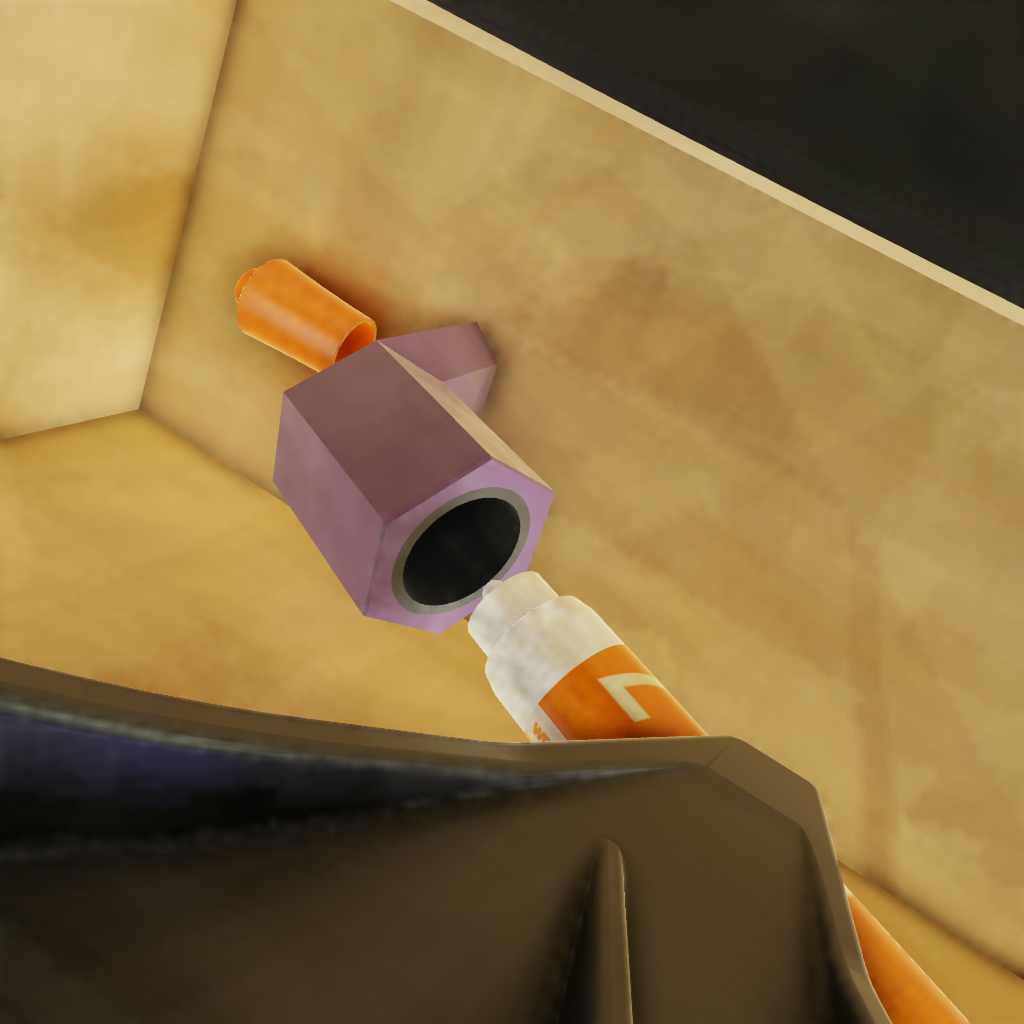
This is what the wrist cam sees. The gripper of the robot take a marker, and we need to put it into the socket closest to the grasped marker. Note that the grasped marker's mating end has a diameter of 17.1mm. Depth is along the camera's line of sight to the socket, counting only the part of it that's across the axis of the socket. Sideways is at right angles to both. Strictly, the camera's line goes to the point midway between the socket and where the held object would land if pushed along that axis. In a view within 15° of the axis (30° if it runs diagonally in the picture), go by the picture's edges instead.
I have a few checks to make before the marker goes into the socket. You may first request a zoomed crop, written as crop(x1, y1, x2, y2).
crop(290, 460, 690, 860)
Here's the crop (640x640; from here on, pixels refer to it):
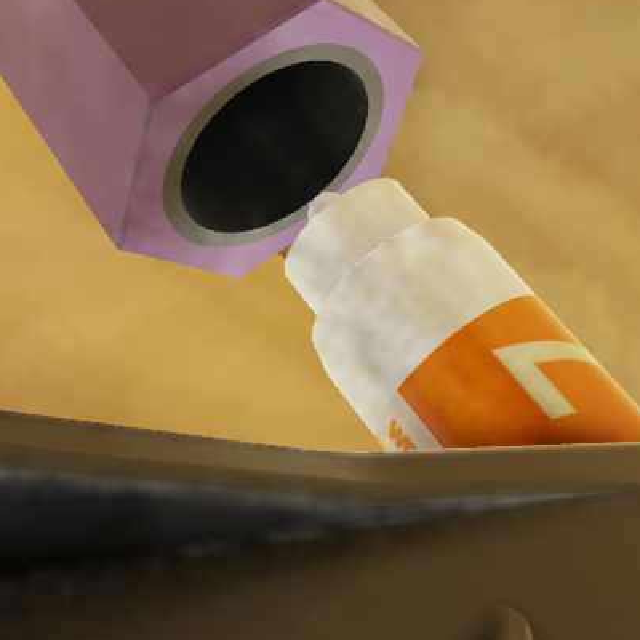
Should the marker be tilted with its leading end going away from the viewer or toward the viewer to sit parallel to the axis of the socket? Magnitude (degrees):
Away, 7.4°
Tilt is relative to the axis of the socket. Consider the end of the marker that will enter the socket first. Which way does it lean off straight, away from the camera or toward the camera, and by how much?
Toward the camera, 7.4°
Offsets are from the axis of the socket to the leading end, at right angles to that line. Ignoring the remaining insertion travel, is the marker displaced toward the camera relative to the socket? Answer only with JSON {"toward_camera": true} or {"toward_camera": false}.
{"toward_camera": true}
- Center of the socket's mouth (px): (278, 149)
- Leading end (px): (316, 198)
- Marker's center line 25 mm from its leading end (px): (502, 419)
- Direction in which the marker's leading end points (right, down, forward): [-0.59, -0.65, 0.48]
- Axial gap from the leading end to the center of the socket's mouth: 10.2 mm
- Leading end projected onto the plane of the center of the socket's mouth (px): (257, 127)
